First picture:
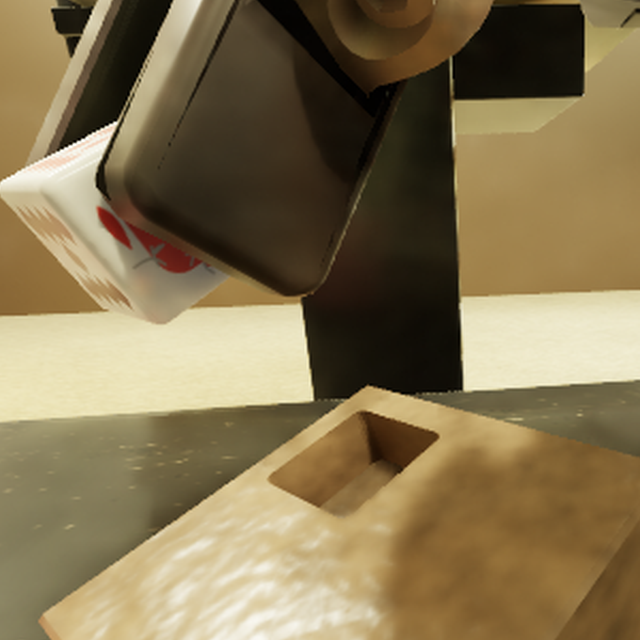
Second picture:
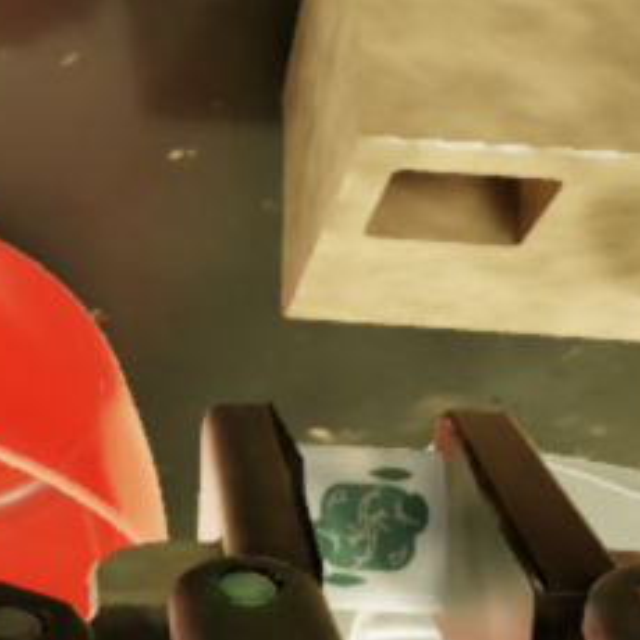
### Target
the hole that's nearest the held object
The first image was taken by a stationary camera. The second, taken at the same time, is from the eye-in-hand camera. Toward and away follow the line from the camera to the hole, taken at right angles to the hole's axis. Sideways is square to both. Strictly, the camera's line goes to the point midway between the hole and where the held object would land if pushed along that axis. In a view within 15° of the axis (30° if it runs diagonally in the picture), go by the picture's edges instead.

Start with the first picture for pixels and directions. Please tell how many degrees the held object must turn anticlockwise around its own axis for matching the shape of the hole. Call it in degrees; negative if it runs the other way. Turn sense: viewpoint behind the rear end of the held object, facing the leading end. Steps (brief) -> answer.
Across its leading end, its midline runs from [131, 322] to [243, 242]
Matched to the hole, that would run from [131, 322] to [243, 242]
So it's rolled about 0°
Final answer: 0
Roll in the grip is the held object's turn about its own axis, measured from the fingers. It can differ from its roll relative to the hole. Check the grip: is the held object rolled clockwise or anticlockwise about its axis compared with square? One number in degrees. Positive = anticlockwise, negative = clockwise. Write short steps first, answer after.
Across its leading end, its midline runs from [131, 322] to [243, 242]
Square in the fingers, that would run from [131, 322] to [243, 242]
So it's rolled about 0°
Final answer: 0
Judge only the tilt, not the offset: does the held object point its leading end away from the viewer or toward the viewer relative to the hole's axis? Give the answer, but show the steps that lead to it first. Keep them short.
If it were straight, the held object would be seen about 78° from end-on
It's seen about 73° from end-on
Its rear end leans 78 - 73 = 5° toward the viewer, so its leading end points away from the viewer
Final answer: Away
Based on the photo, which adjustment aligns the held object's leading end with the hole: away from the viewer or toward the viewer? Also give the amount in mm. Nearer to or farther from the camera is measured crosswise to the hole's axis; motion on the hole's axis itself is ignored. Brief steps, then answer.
The first picture: leading end at [190, 280], hole at [353, 457]
The second picture: leading end at [352, 453], hole at [459, 209]
Let g be the gap along the axis, d the offset away from the first picture's camera, and s the offset to the right in the first picture
s ≈ -8.4 mm
In the first picture it looks 26.2 mm out along the axis: 0.85 g + 0.53 d + 0.03 s = 26.2
In the second picture it looks 24.7 mm out along the axis: 0.91 g - 0.26 d - 0.32 s = 24.7
Solving: g = 26.4 mm, d = 7.6 mm
Final answer: 7.6 mm toward
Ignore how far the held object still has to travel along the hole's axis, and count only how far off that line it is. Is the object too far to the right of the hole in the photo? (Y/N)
N
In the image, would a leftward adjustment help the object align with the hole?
No
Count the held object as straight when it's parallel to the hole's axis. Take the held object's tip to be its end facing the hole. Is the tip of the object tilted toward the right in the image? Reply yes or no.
yes
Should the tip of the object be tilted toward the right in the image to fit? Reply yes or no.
no
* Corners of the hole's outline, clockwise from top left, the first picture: [262, 479], [360, 408], [444, 434], [343, 520]
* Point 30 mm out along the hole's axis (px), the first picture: [258, 235]
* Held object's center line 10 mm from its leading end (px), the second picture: [351, 551]
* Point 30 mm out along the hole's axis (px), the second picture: [467, 483]
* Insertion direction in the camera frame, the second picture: [0.07, -0.93, 0.37]
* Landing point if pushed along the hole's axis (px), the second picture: [351, 220]
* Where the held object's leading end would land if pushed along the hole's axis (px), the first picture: [281, 457]
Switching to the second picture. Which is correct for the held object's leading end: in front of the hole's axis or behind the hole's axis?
Behind
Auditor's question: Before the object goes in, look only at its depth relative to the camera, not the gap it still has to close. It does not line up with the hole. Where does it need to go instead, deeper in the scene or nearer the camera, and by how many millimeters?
Nearer the camera, 2.1 mm
